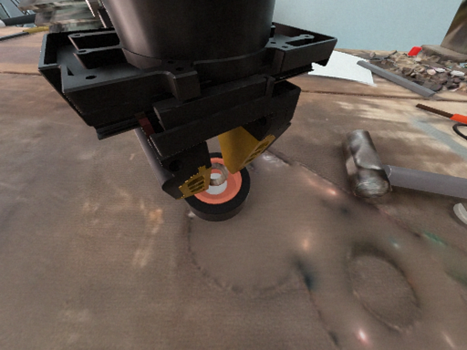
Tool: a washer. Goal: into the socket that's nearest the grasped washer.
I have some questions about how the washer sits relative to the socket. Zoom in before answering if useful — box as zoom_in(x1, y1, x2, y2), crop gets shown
zoom_in(170, 120, 270, 220)
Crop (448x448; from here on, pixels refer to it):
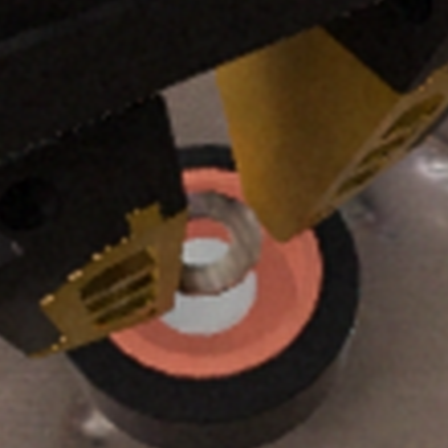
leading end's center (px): (201, 244)
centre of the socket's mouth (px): (204, 261)
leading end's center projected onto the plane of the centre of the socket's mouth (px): (202, 254)

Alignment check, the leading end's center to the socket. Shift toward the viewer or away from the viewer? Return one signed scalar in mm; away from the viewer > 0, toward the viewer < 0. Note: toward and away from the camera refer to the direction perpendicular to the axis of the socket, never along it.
-1.9

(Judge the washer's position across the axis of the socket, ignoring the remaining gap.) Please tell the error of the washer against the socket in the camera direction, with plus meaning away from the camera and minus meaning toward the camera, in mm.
+1.9 mm
